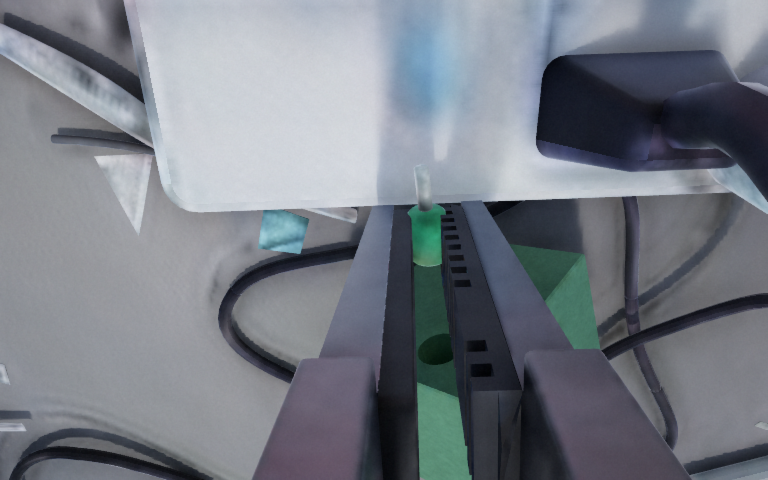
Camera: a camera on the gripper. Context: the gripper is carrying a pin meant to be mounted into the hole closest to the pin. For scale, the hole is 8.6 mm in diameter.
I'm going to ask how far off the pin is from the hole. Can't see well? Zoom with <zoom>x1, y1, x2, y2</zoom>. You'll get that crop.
<zoom>320, 80, 660, 420</zoom>
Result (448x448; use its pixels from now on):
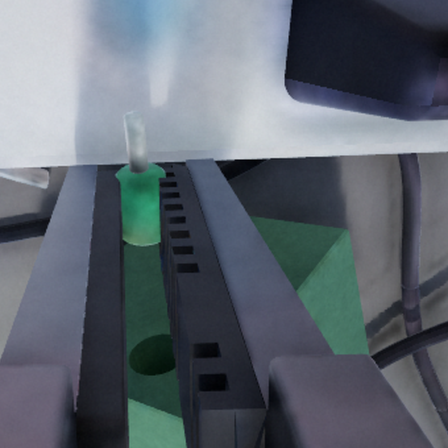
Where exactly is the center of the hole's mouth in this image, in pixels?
[158, 354]
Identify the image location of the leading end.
[145, 234]
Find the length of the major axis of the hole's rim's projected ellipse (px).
61
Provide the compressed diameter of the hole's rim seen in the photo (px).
39
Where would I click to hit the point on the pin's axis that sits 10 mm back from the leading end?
[138, 164]
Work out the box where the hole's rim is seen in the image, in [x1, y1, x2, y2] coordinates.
[128, 334, 187, 375]
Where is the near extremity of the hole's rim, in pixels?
[163, 373]
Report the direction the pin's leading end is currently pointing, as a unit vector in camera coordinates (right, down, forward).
[0.13, 0.88, 0.45]
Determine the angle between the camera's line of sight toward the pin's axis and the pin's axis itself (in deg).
60.7
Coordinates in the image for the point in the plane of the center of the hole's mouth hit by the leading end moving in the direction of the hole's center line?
[181, 348]
